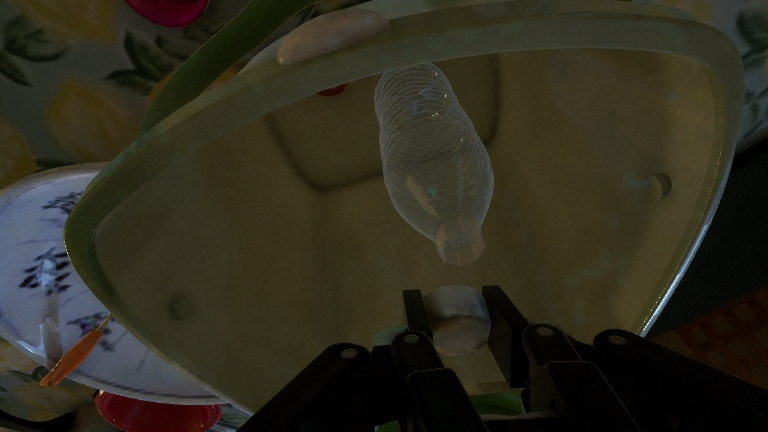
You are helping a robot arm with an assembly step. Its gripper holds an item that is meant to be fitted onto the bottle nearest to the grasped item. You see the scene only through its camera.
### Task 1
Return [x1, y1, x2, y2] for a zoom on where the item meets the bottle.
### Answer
[360, 200, 510, 350]
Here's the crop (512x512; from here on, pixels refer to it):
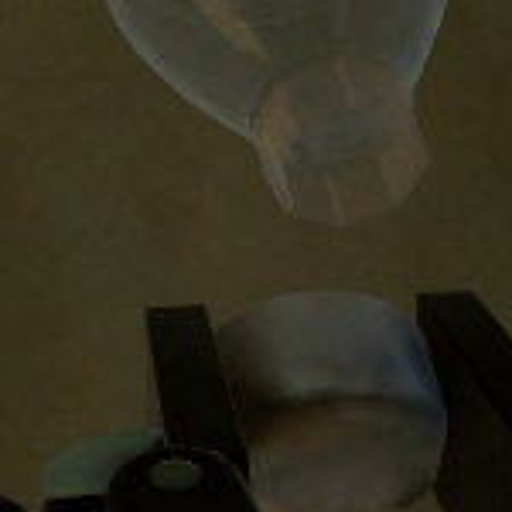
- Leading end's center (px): (309, 364)
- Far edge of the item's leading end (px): (331, 433)
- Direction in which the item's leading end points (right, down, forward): [-0.04, -0.63, 0.78]
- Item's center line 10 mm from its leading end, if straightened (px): (326, 433)
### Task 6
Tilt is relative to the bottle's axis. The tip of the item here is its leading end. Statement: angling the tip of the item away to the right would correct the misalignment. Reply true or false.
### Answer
false
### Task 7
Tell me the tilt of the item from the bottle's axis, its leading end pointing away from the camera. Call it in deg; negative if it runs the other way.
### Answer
-1
